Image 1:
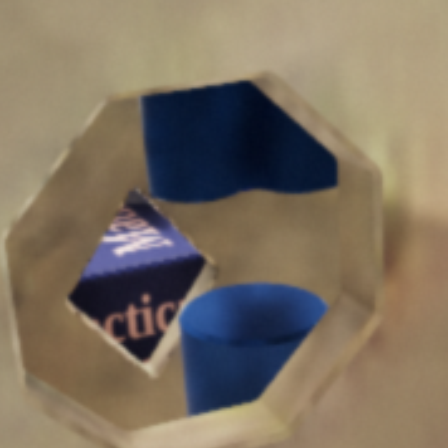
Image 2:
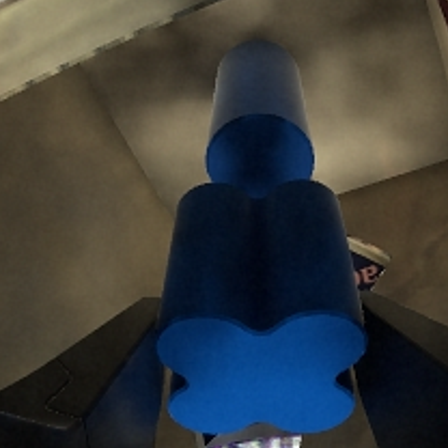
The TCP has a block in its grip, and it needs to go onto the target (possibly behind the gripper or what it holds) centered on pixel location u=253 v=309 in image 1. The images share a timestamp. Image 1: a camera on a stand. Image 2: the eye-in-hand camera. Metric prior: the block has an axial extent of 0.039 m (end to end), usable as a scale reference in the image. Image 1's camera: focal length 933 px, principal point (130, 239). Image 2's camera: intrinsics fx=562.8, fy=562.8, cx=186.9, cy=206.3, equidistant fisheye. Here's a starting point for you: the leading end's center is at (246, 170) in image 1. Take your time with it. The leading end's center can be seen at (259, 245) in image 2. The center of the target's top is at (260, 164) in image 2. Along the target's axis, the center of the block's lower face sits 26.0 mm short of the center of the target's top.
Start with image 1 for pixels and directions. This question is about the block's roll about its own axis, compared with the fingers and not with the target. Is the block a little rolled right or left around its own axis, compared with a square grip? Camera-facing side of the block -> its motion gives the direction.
right
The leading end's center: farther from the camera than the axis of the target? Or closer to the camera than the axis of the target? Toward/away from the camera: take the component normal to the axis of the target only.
farther
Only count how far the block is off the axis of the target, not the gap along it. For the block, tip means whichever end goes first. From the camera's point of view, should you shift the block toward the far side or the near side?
The near side
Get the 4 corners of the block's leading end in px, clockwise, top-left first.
(152, 154), (329, 137), (362, 189), (147, 208)
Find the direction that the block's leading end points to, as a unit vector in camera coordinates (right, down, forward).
[0.11, 0.94, 0.33]
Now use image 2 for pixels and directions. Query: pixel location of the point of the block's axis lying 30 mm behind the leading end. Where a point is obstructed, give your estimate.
(260, 344)
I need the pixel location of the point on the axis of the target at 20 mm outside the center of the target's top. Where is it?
(260, 209)
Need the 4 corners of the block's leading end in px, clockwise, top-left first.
(172, 182), (342, 176), (332, 299), (188, 303)
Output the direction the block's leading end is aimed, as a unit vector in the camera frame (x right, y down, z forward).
[0.09, -0.58, 0.81]
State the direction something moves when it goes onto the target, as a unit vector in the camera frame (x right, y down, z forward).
[0.10, -0.59, 0.80]
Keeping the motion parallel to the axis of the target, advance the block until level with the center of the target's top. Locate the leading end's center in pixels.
(258, 183)
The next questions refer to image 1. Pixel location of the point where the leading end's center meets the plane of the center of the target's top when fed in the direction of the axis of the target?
(253, 297)
